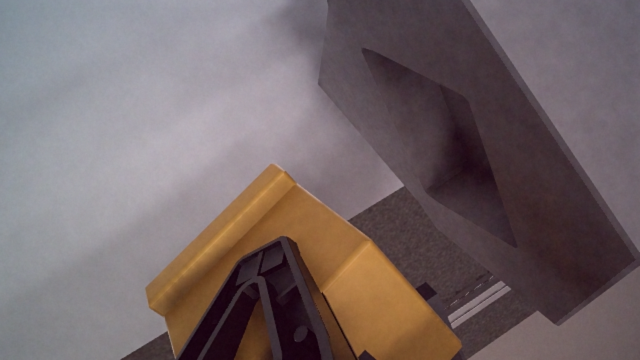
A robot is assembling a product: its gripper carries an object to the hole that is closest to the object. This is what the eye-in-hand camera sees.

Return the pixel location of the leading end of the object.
(369, 253)
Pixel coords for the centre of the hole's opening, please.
(437, 150)
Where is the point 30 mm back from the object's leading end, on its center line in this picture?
(284, 343)
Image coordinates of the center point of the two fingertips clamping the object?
(328, 308)
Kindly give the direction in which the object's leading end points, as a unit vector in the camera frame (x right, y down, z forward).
[0.70, -0.71, 0.12]
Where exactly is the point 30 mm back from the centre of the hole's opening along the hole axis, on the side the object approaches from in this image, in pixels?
(344, 214)
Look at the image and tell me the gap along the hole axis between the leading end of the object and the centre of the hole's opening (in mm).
30.6 mm
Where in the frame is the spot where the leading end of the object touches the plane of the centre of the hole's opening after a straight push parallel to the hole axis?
(466, 186)
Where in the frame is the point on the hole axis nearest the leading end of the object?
(342, 215)
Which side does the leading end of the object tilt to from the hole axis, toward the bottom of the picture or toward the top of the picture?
up
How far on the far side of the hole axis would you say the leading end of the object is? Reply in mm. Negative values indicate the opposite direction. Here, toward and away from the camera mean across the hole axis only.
-1.2
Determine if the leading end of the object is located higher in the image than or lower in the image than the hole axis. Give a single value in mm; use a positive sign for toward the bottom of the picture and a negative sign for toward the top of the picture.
11.8
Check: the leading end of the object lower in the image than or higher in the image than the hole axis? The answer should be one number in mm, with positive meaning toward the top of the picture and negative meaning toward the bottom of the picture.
-11.8
